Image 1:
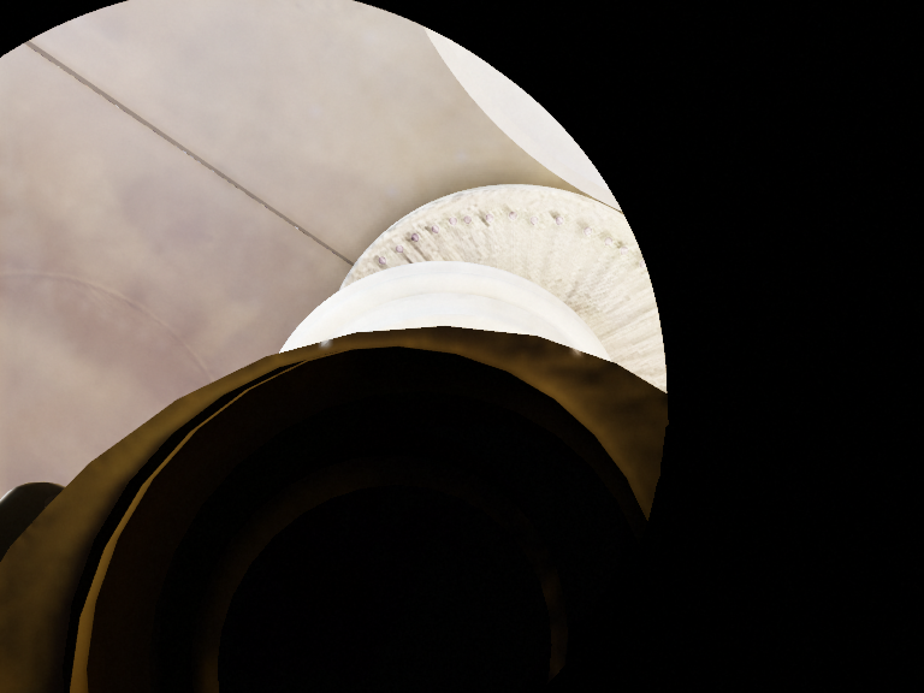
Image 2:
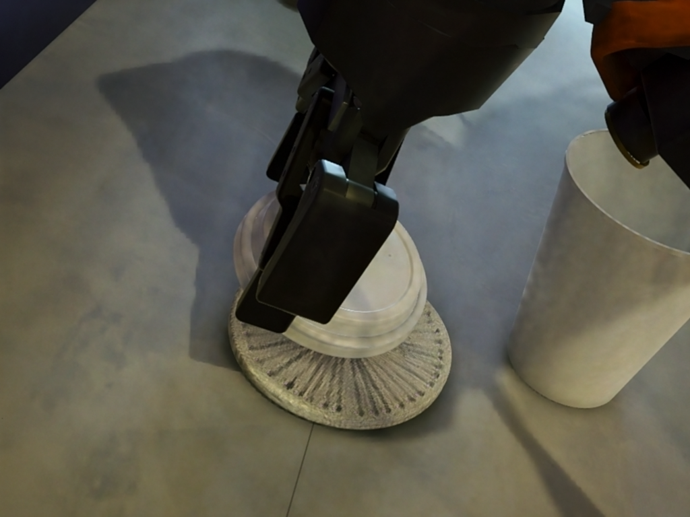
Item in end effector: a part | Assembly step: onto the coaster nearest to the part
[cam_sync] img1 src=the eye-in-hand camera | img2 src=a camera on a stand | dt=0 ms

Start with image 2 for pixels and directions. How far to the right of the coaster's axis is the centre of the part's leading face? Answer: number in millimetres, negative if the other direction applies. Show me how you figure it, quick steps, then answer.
Leading end at (330, 271), coaster at (343, 328)
Gap along the axis ≈ 23.0 mm
Pushed straight on, it lands at (319, 307)
Its miss has a component of 29.5 px left
Scale that way ≈ 2.17 px/mm
Offset = 29.5 / 2.17 = 13.6 mm
Final answer: -13.6
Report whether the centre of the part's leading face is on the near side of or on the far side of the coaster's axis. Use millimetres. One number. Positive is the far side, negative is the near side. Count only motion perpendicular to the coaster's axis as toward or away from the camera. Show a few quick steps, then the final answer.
Image 2: leading end at (330, 271), coaster at (343, 328)
Image 1: leading end at (444, 446), coaster at (511, 386)
Let g be the gap along the axis, d the offset away from image 2's camera, and s the offset to the right in image 2
s ≈ -13.6 mm
In image 2 it looks 22.1 mm out along the axis: 0.72 g + 0.69 d + 0.02 s = 22.1
In image 1 it looks -13.5 mm across the axis (right is positive): -0.89 d + 0.45 s = -13.5
Solving: g = 23.1 mm, d = 8.3 mm
Final answer: +8.3
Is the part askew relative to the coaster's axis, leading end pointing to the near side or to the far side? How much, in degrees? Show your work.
Leading end at (330, 271)
10 mm back along its center line: (338, 258)
If it were straight, that would be at (335, 255)
The difference has a component of 1.4 px to the near side
At about 1.45 px/mm, that's 1.4 / 1.45 = 1.0 mm
Its rear end leans asin(1.0 / 10) = 6° that way, so its leading end points to the far side
Final answer: 6 degrees to the far side
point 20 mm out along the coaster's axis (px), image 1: (505, 421)
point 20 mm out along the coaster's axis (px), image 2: (353, 297)
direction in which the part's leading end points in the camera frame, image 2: [-0.39, 0.60, 0.70]
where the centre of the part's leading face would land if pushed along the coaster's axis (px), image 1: (457, 404)
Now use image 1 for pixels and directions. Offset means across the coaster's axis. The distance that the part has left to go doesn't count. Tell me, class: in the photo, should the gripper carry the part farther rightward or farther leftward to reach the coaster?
It should carry it farther rightward.
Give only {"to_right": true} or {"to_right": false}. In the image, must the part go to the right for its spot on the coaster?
{"to_right": true}
